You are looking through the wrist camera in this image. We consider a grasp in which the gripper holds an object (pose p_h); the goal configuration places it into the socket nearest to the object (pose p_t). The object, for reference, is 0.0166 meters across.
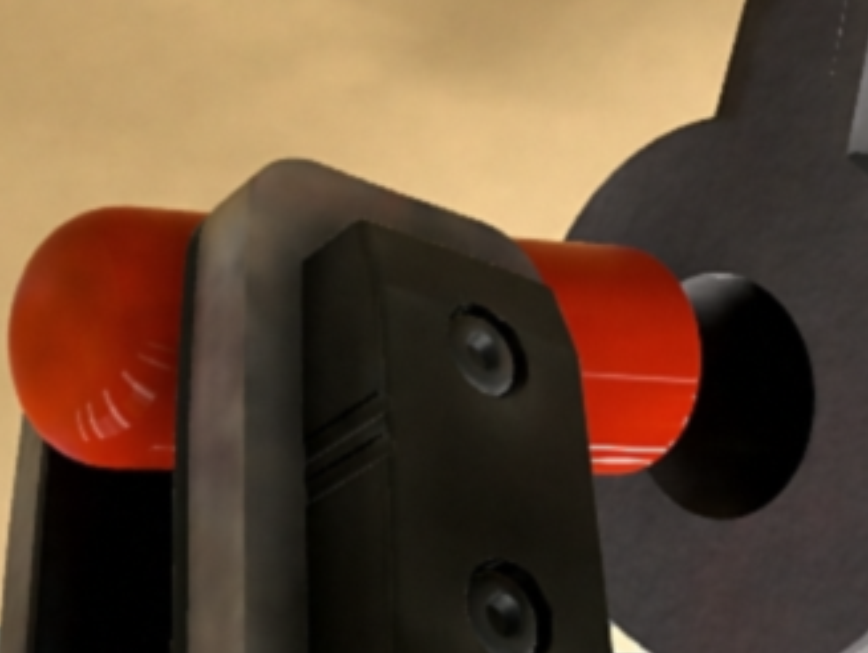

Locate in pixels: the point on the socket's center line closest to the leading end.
(655, 392)
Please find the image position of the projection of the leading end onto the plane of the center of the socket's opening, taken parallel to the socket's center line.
(680, 362)
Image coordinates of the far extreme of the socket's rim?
(626, 390)
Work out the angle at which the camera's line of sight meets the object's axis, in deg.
46°
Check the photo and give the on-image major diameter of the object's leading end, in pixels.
226 px
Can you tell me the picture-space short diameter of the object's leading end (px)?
160 px
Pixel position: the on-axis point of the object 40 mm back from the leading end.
(149, 337)
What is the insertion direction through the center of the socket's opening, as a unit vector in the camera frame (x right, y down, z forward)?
[0.81, 0.09, 0.58]
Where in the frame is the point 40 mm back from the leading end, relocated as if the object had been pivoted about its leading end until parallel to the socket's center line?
(154, 337)
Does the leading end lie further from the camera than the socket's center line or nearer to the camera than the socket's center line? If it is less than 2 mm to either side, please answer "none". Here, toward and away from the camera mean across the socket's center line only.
Further
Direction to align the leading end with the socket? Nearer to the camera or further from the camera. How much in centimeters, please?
Nearer, 0.36 cm
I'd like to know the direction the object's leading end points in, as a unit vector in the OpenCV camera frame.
[0.82, 0.09, 0.56]
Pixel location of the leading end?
(620, 359)
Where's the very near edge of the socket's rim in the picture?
(815, 399)
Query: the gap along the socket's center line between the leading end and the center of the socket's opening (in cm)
0.64 cm
